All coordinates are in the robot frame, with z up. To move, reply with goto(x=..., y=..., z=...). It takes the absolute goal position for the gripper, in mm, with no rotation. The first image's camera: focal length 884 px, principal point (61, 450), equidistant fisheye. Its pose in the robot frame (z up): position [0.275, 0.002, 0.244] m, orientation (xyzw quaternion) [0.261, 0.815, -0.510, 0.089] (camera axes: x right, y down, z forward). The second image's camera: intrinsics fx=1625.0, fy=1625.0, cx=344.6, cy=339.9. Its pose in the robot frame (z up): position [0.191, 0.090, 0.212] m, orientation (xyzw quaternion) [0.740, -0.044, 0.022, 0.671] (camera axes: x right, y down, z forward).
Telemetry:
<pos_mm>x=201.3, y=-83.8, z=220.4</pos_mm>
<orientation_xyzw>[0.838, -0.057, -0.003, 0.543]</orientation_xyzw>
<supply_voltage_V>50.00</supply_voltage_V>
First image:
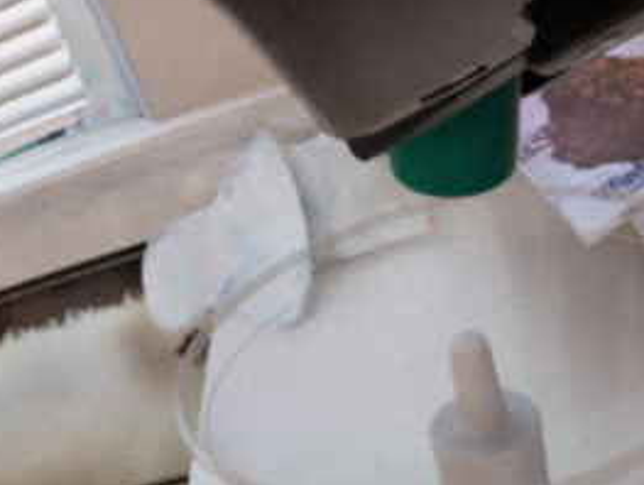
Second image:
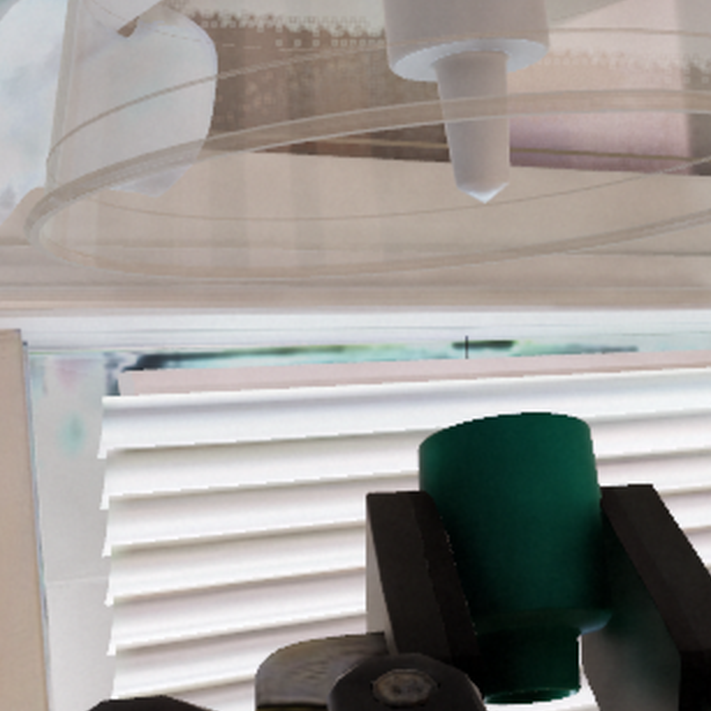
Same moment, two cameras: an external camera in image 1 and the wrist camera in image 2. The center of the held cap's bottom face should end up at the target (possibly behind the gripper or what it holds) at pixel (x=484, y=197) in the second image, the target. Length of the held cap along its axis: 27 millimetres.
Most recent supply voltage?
50.00 V
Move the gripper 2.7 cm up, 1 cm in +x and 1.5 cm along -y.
goto(x=211.3, y=-98.8, z=247.4)
